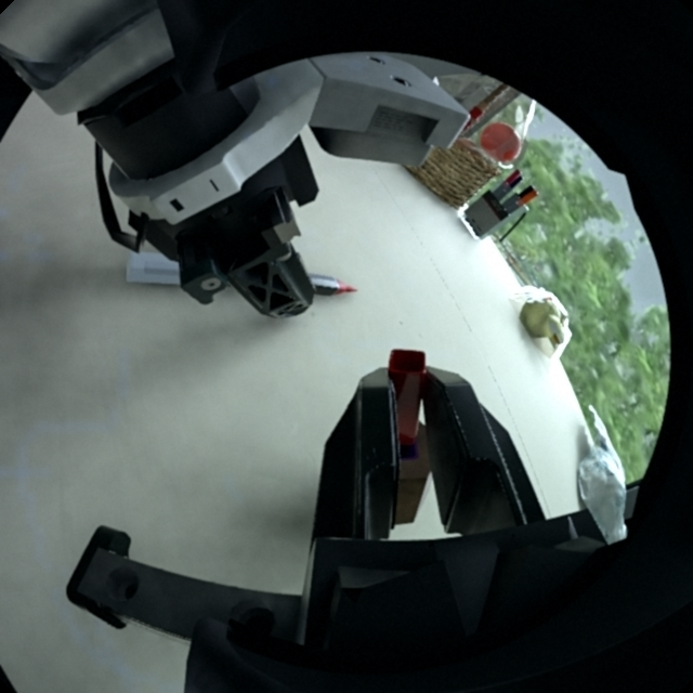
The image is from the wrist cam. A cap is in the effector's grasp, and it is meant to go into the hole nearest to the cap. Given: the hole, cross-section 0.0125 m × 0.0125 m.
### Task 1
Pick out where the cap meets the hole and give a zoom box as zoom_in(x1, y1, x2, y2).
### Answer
zoom_in(320, 320, 470, 470)
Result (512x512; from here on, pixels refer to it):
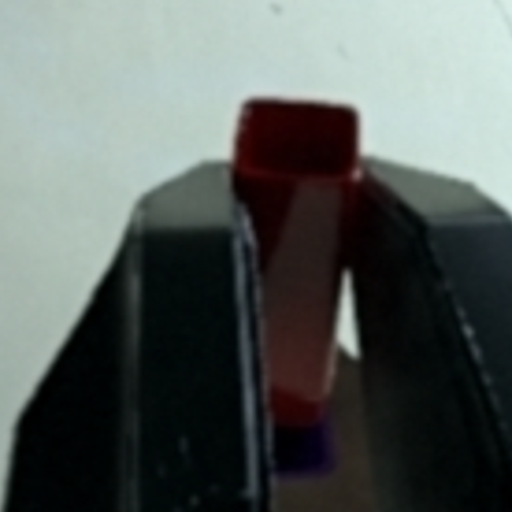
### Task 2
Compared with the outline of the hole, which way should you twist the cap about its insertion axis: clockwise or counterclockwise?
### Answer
Twist it counterclockwise.
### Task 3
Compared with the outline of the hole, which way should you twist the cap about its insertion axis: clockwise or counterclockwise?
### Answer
Twist it counterclockwise.
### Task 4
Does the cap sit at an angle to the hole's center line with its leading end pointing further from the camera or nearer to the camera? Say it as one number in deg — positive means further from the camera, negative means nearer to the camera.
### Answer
4
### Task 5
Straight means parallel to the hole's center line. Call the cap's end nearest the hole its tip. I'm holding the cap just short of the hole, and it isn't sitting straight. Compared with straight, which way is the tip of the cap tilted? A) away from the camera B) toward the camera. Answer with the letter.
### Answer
A
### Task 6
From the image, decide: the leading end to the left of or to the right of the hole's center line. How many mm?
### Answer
1 mm right
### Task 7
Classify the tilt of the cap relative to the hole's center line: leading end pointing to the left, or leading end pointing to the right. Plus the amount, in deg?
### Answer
2 deg right
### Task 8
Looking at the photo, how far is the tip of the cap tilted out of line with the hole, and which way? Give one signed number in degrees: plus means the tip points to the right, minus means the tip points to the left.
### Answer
2°
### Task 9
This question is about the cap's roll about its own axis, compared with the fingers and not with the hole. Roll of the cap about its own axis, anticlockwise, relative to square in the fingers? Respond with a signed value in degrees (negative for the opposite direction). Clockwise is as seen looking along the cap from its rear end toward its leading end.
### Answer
-10
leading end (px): (277, 390)
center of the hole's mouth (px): (266, 428)
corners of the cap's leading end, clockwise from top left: (236, 350), (327, 358), (320, 433), (224, 423)
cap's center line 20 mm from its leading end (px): (288, 260)
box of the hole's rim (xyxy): [206, 384, 329, 474]
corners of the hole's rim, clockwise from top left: (206, 387), (313, 384), (329, 469), (214, 474)
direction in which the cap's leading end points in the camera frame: [0.06, 0.80, 0.60]
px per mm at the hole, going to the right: 9.0
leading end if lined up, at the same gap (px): (272, 388)
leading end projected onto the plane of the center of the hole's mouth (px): (271, 429)
